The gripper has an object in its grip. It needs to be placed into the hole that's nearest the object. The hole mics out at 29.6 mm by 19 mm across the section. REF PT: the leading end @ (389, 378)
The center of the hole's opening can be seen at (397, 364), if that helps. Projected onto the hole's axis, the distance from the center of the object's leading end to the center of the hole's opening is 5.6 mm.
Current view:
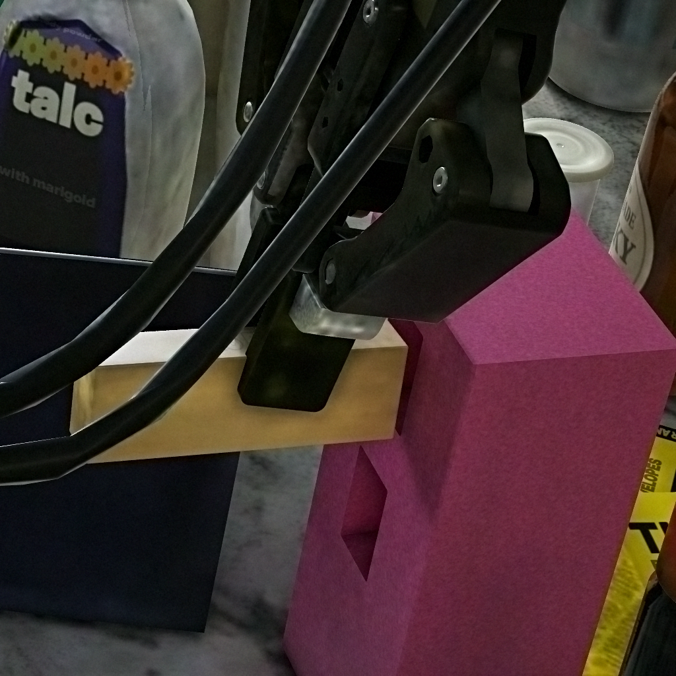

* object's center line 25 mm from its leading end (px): (291, 385)
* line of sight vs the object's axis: 67 degrees
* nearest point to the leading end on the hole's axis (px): (375, 366)
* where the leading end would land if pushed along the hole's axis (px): (411, 376)
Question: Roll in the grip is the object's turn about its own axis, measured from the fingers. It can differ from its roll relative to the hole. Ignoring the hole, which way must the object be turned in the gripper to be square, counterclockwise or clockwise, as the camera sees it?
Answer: It must be turned clockwise in the gripper.
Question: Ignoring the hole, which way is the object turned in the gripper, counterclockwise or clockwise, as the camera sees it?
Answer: It's turned counterclockwise in the gripper.
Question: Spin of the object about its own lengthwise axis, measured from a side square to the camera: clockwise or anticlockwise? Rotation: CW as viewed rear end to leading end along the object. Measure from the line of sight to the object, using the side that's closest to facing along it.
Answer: clockwise
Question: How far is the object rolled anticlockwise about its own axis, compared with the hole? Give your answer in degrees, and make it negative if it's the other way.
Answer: 6
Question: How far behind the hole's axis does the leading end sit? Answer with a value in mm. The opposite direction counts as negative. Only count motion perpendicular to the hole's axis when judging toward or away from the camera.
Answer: -8
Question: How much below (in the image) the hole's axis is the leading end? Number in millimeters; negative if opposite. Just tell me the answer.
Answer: 3
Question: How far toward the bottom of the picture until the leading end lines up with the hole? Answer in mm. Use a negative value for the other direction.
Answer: -3
